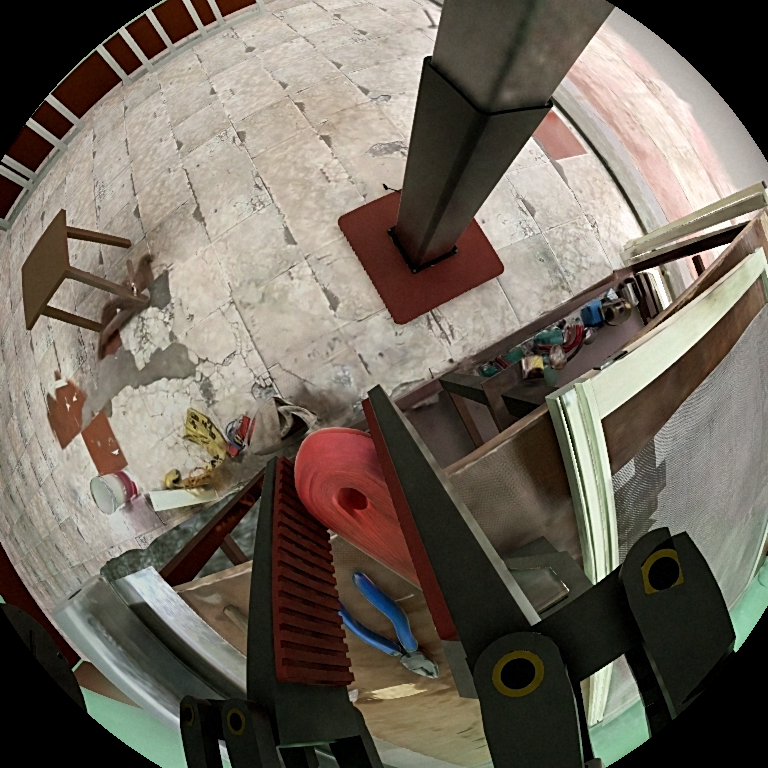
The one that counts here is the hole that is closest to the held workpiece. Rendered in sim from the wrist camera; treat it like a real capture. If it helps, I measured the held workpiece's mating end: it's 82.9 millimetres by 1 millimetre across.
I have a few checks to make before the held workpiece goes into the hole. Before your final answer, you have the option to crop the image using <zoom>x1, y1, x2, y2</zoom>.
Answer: <zoom>270, 310, 720, 760</zoom>
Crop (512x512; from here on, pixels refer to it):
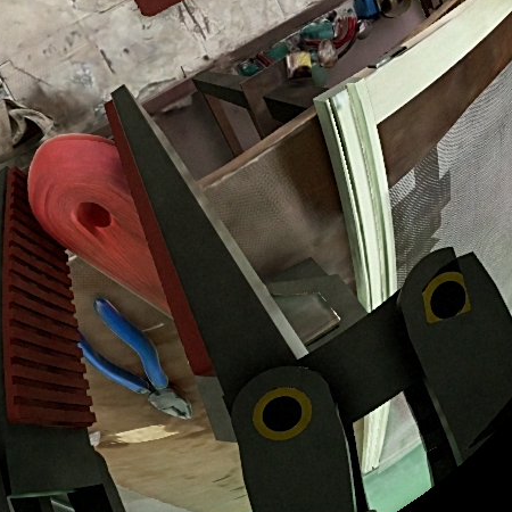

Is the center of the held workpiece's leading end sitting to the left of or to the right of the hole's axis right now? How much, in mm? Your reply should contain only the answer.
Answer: 0.5 mm right

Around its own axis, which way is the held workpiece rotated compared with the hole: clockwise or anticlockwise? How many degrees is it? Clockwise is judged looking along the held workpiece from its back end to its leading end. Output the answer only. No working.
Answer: 2° clockwise

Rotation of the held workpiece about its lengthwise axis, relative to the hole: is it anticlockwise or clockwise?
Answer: clockwise

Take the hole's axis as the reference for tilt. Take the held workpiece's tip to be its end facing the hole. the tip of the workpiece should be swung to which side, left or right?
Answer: left

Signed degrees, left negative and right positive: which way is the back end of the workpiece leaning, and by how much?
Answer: -7°

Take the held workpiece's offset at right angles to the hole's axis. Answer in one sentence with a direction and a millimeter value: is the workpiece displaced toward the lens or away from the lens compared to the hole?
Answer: It is displaced 1.4 mm toward the lens.

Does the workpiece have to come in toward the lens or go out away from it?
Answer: out
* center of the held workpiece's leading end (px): (283, 354)
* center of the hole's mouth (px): (285, 358)
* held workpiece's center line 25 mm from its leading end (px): (273, 347)
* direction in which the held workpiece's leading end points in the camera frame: [0.57, 0.74, 0.36]
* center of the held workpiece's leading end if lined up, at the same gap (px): (282, 353)
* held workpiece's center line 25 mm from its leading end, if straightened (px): (277, 344)
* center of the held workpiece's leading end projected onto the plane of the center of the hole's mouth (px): (287, 359)
